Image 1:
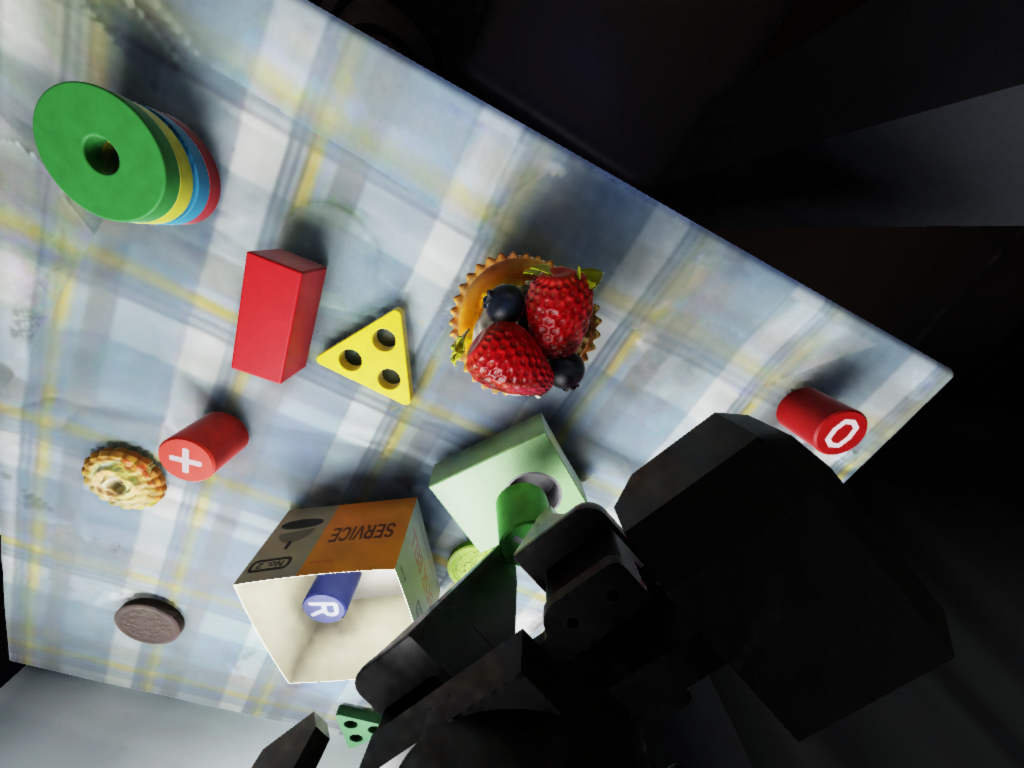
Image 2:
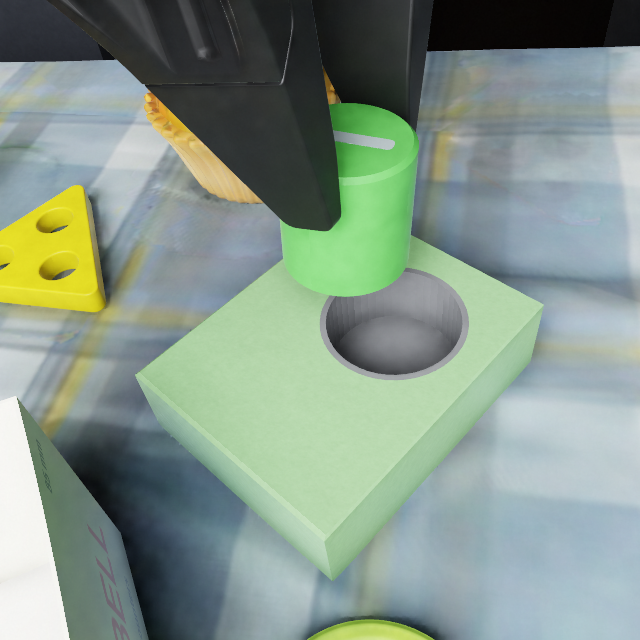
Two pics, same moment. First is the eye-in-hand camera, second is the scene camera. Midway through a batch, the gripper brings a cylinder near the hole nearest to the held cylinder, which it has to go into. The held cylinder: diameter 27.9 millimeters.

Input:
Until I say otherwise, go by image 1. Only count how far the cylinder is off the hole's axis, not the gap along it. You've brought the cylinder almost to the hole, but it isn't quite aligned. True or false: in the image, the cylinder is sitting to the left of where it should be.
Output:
True

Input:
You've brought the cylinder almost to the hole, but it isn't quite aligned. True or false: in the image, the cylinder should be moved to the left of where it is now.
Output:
False

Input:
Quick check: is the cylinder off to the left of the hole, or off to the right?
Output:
It's off to the left.

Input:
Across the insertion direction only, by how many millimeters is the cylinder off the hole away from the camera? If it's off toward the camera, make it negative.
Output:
-10 mm

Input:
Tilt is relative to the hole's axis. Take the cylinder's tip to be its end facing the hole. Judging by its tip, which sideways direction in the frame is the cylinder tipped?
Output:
Left

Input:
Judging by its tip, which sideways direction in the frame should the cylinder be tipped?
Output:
Right

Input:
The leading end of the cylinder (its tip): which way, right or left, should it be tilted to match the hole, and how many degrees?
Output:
Right, 4°
